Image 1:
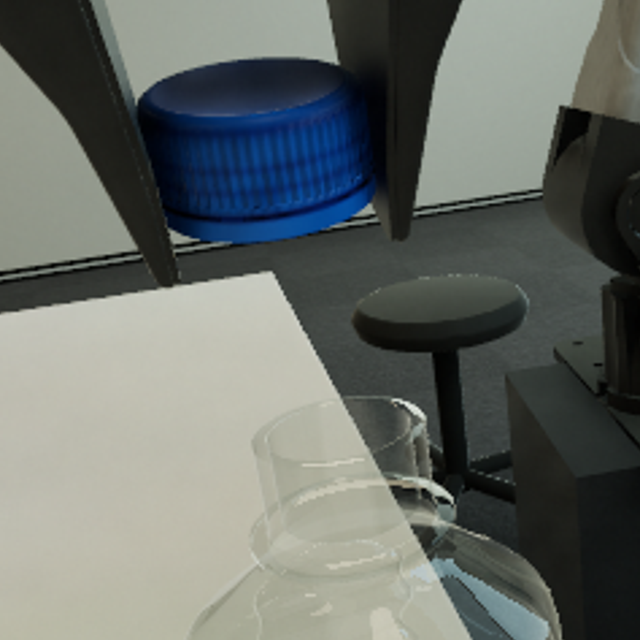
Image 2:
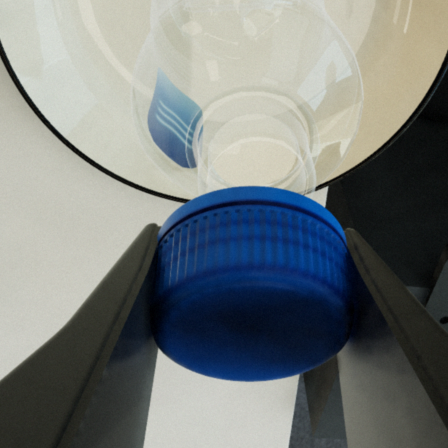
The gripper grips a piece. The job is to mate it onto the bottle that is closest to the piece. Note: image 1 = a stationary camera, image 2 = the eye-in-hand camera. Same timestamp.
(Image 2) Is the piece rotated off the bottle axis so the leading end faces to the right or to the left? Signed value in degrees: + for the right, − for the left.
4
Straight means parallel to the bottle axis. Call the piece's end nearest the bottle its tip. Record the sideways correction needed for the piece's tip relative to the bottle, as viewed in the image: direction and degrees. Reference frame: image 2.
Left, 4°
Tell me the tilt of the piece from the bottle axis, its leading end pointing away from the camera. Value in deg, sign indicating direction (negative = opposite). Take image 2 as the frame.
-12
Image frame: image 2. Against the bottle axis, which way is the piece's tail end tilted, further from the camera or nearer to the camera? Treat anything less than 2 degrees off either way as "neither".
Further
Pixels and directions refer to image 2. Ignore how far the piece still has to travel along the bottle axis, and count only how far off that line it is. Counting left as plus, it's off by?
2 mm
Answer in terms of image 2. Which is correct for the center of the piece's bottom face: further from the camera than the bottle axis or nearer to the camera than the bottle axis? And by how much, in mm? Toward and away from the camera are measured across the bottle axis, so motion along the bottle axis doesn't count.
10 mm nearer
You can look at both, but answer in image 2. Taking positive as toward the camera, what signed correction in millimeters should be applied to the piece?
-10 mm
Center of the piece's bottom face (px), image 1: [269, 196]
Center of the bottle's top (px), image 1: [339, 427]
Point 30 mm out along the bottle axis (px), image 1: [309, 236]
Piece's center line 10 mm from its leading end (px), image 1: [257, 131]
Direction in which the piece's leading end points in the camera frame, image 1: [0.03, 0.84, 0.54]
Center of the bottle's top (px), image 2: [257, 185]
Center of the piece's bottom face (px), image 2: [251, 251]
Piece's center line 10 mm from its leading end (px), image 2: [252, 301]
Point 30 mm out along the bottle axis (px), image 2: [267, 274]
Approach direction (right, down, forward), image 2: [-0.09, -0.57, 0.82]
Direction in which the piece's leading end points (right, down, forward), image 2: [-0.03, -0.73, 0.68]
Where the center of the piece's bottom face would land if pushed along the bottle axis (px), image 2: [242, 147]
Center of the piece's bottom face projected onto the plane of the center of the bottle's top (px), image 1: [305, 411]
